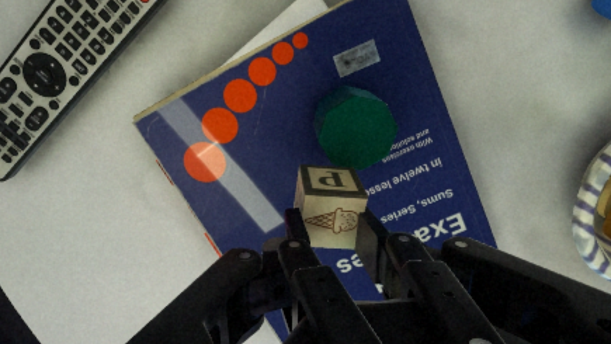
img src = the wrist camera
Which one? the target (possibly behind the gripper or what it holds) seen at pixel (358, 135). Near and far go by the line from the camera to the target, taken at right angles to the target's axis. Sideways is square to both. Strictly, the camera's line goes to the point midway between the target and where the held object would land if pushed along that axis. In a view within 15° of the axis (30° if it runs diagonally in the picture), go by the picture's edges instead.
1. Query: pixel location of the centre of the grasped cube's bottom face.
[322, 190]
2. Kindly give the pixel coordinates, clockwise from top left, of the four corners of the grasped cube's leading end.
[299, 163], [354, 167], [343, 216], [292, 213]
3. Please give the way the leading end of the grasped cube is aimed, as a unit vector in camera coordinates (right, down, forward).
[-0.02, -0.45, 0.89]
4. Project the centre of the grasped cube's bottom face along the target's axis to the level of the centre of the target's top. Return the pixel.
[321, 188]
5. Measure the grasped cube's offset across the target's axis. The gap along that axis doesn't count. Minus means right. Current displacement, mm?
27.5 mm
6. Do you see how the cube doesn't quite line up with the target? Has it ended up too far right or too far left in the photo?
It's ended up too far left.
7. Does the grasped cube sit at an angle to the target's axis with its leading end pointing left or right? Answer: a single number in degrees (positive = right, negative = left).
-1
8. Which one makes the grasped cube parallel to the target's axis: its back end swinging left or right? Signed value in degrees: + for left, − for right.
1
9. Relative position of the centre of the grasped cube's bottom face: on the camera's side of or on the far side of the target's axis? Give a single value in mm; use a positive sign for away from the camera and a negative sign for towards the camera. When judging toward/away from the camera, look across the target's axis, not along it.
21.8
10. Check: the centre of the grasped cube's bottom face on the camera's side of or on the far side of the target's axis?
Far side
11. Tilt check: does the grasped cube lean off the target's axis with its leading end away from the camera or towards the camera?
Towards
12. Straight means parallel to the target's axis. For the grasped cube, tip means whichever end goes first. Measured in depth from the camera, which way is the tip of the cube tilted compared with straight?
Toward the camera
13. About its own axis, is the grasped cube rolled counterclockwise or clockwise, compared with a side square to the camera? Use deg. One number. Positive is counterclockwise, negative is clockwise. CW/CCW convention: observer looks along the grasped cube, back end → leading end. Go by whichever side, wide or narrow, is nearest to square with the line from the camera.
-22
